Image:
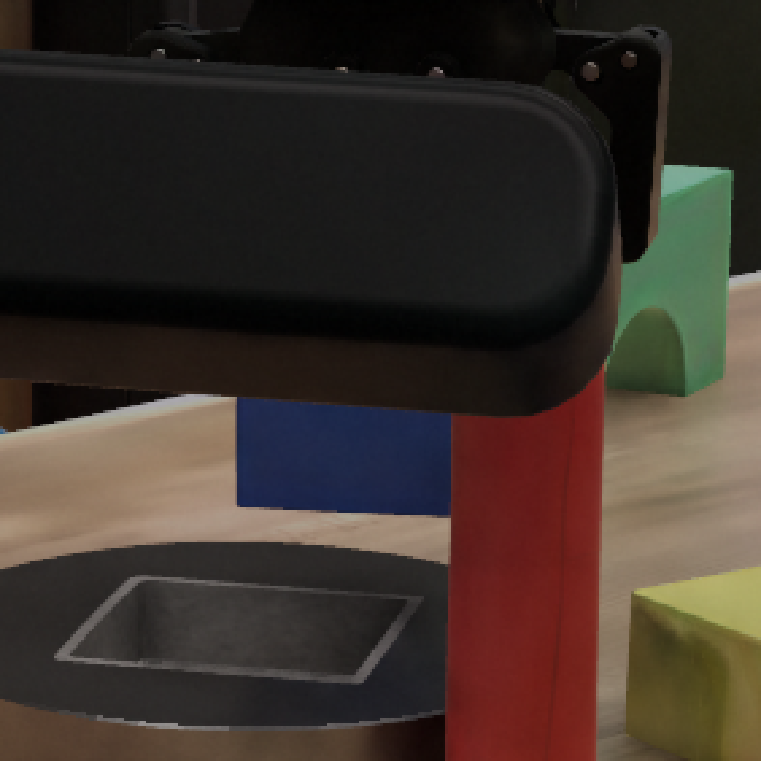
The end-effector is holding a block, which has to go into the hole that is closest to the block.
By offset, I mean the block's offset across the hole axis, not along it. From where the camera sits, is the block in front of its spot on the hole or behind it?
behind
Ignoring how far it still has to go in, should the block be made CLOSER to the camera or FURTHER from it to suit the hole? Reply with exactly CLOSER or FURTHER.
CLOSER
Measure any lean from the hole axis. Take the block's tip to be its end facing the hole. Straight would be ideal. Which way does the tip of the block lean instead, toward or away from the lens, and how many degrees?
Toward the lens, 3°
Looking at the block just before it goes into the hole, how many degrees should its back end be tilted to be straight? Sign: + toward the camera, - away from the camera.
+3°
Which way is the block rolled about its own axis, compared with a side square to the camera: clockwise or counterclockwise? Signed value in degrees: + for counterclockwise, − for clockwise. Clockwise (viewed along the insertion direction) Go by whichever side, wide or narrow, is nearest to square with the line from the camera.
-10
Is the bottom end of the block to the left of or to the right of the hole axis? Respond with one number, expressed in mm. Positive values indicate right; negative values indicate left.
41.7
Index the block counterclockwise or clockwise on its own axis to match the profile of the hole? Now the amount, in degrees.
Clockwise, 1°
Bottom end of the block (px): (399, 484)
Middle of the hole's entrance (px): (241, 627)
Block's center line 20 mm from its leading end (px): (399, 412)
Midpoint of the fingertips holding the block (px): (403, 439)
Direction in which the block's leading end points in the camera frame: [0.00, 0.98, 0.21]
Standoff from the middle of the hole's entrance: 35.2 mm
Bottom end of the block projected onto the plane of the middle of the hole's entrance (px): (396, 610)
